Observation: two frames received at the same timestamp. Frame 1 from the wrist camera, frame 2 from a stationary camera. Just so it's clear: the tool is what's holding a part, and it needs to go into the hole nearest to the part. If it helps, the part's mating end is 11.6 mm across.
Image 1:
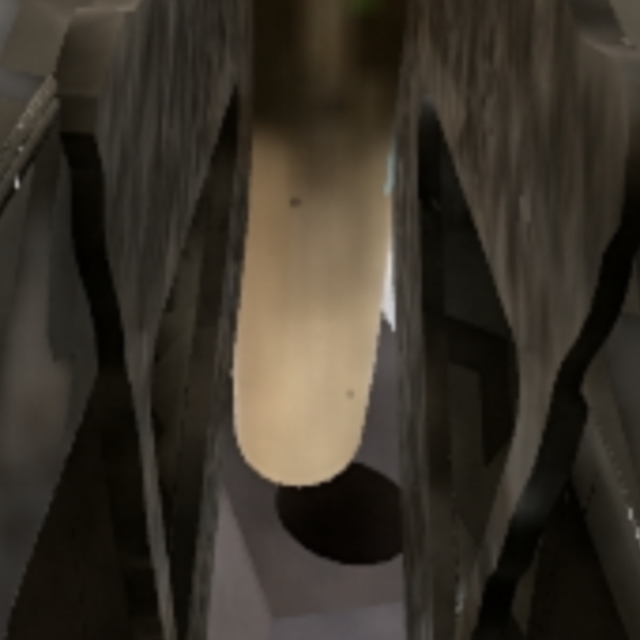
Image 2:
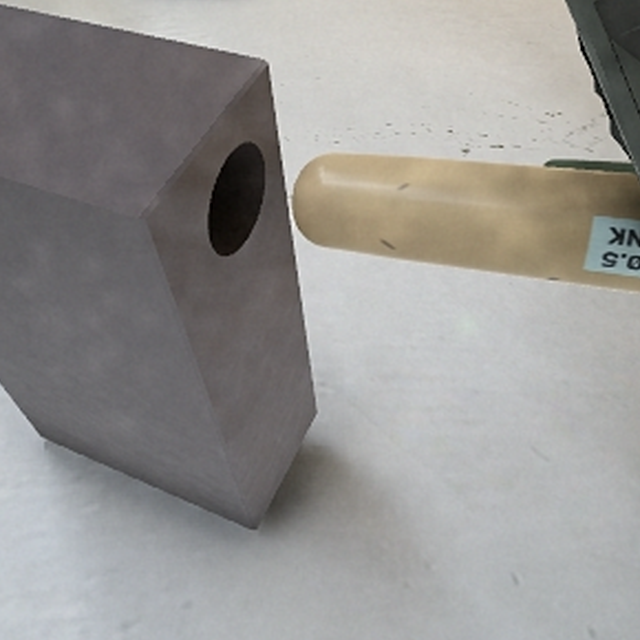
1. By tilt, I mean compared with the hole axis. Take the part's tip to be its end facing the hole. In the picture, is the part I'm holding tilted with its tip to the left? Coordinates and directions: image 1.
No
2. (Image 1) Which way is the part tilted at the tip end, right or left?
Right
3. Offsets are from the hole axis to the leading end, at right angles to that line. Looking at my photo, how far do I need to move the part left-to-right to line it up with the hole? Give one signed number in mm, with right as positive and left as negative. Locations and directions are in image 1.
+5.3 mm
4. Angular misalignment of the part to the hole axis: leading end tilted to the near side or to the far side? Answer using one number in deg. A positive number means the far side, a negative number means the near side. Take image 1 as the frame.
7
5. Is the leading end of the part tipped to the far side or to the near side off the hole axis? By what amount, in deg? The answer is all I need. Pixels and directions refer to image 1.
Far side, 7°
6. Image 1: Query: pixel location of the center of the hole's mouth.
(346, 510)
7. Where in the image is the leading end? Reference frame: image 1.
(296, 459)
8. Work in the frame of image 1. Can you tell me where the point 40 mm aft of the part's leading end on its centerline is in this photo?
(324, 34)
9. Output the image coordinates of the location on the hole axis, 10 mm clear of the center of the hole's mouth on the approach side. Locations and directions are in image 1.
(374, 426)
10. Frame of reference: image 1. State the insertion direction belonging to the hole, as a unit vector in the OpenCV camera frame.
[-0.22, 0.74, 0.63]
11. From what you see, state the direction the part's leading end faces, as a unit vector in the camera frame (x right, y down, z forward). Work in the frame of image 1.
[-0.07, 0.71, 0.71]
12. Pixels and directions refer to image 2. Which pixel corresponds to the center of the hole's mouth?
(238, 200)
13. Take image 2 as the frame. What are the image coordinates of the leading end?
(295, 196)
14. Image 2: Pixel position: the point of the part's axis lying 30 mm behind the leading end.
(579, 227)
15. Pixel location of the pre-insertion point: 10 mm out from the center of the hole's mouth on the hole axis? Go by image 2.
(323, 224)
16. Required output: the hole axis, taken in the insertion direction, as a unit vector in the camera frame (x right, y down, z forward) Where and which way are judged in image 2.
[-0.90, -0.30, 0.32]
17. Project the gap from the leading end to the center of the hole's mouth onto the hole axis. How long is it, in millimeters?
4.3 mm
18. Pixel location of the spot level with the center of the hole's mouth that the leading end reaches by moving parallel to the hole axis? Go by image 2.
(261, 187)
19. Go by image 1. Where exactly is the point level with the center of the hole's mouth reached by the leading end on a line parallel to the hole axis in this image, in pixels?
(286, 495)
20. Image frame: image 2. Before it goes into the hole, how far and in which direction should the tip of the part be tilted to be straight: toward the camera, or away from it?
6° away from the camera
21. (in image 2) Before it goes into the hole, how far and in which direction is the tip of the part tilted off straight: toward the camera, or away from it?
6° toward the camera
